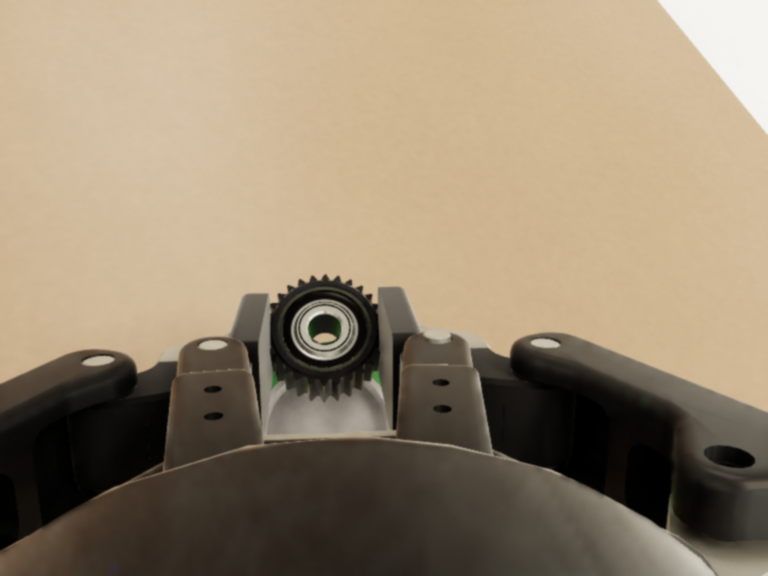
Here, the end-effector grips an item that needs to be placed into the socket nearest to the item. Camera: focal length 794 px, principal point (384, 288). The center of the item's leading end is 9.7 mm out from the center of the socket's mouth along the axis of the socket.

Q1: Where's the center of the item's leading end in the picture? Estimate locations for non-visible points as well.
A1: (325, 347)

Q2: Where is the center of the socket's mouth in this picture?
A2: (327, 427)

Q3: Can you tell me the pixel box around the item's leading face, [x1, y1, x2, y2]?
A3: [266, 296, 382, 403]

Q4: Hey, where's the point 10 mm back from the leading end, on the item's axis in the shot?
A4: (324, 331)

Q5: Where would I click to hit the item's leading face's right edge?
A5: (383, 348)

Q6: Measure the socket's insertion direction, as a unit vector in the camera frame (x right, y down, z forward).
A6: [-0.08, 0.36, 0.93]

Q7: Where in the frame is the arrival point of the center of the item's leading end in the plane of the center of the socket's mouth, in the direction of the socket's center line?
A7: (324, 358)

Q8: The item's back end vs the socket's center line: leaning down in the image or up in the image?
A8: Up

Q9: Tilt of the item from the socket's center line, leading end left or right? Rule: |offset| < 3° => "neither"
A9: neither

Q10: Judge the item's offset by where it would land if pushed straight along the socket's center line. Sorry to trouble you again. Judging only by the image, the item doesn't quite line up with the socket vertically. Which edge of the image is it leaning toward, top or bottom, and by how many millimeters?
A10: Top, 17.6 mm
